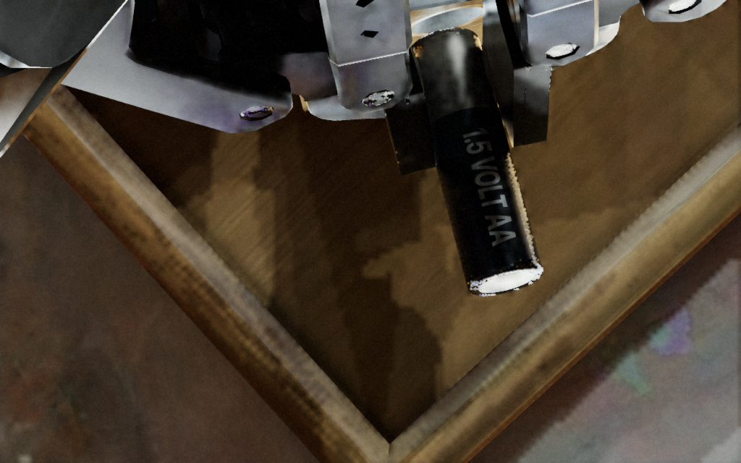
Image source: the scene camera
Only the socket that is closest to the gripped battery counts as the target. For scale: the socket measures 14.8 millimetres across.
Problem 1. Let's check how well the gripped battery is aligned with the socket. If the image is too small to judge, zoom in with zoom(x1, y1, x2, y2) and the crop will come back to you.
zoom(320, 0, 650, 330)
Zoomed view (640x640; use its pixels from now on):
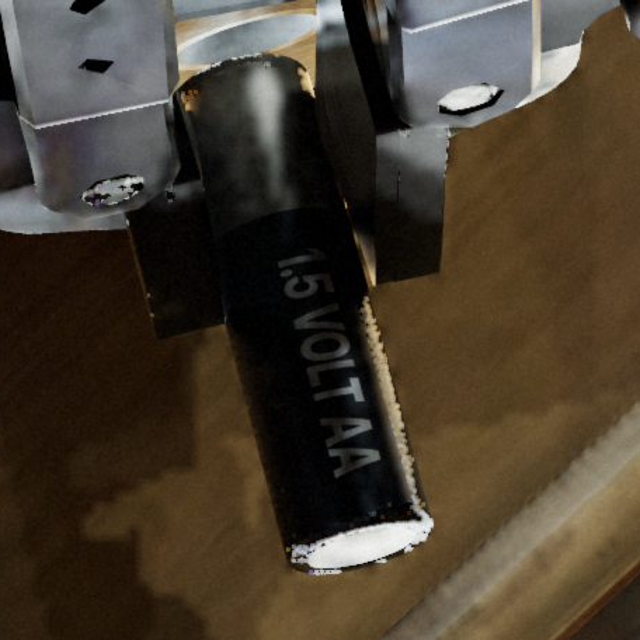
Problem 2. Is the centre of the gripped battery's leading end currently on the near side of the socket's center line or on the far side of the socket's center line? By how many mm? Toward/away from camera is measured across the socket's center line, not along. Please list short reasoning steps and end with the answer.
Leading end at (234, 76), socket at (247, 40)
Gap along the axis ≈ 3.1 mm
Pushed straight in, it lands at (226, 46)
Its miss has a component of 0.8 px to the far side
Scale that way ≈ 2.2 px/mm
Offset = 0.8 / 2.2 = 0.4 mm
Answer: 0.4 mm to the far side
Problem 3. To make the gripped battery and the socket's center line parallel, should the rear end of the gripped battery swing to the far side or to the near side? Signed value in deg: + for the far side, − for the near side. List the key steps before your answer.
If it were straight, the gripped battery would be seen about 78° from end-on
It's seen about 63° from end-on
Its rear end leans 78 - 63 = 15° to the near side, so its leading end points to the far side
Answer: 15
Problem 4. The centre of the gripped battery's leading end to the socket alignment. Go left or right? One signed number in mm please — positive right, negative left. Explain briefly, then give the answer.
Leading end at (234, 76), socket at (247, 40)
Gap along the axis ≈ 3.1 mm
Pushed straight in, it lands at (226, 46)
Its miss has a component of 21.5 px left
Scale that way ≈ 10.14 px/mm
Offset = 21.5 / 10.14 = 2.1 mm
Answer: 2.1
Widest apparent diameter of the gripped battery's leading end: 138 px
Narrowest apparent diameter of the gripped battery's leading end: 62 px
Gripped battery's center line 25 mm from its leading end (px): (295, 303)
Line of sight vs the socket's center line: 78 degrees
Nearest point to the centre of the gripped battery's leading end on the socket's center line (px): (255, 70)
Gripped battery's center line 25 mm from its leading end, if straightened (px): (300, 319)
